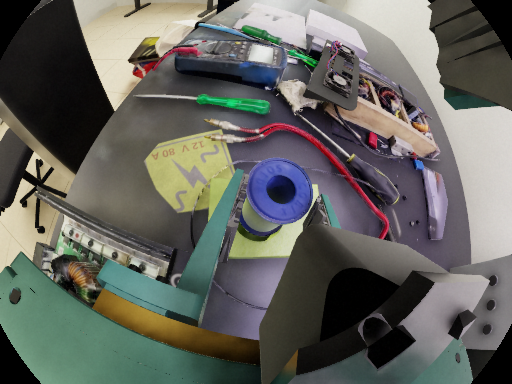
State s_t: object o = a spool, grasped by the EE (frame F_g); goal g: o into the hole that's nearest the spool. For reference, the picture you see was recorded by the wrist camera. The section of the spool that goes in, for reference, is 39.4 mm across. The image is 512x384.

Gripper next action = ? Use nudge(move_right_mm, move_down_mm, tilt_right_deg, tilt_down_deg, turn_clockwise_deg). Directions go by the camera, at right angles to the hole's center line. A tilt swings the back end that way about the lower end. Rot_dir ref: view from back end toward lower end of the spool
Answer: nudge(-2.4, 2.3, 1, -2, 0)

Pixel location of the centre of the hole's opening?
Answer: (258, 215)

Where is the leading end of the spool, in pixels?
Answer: (261, 212)

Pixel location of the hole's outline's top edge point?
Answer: (258, 190)

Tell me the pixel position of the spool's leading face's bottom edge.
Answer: (261, 236)

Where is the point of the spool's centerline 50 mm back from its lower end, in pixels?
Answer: (280, 191)

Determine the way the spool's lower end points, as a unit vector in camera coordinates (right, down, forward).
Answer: [-0.18, 0.33, 0.93]

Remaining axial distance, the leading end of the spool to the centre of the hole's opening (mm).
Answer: Can't tell exactly at this size: about 0 to 8 mm. A closer look would settle it.

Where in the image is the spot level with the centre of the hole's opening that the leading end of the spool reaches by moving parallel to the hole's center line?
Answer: (261, 212)

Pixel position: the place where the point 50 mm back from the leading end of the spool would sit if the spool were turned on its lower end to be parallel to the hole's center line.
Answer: (281, 189)
